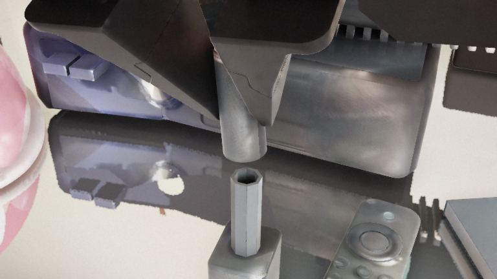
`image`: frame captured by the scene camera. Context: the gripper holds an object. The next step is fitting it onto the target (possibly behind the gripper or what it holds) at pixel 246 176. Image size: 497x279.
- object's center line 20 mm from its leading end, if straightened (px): [245, 105]
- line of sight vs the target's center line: 52°
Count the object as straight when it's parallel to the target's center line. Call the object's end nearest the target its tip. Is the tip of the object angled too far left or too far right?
Too far right
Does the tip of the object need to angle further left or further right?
Further left
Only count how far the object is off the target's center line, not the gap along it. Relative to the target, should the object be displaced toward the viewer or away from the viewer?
Away from the viewer
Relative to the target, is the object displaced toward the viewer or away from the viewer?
Toward the viewer
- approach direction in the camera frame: [-0.01, 0.83, 0.56]
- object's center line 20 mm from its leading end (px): [241, 105]
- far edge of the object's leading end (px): [245, 138]
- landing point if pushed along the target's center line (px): [244, 179]
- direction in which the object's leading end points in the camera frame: [0.07, 0.85, 0.53]
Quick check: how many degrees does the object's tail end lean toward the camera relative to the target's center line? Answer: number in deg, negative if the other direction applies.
-2
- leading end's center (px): [245, 150]
